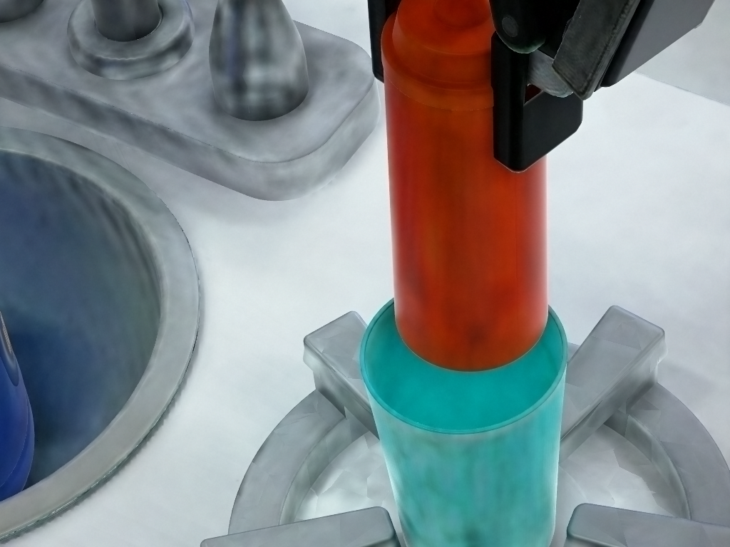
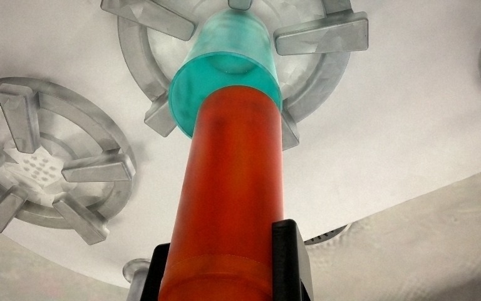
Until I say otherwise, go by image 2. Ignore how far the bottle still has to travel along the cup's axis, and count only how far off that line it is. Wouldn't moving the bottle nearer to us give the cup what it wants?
Yes
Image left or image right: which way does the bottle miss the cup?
Image right
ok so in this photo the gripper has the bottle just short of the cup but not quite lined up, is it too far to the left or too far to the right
too far to the right
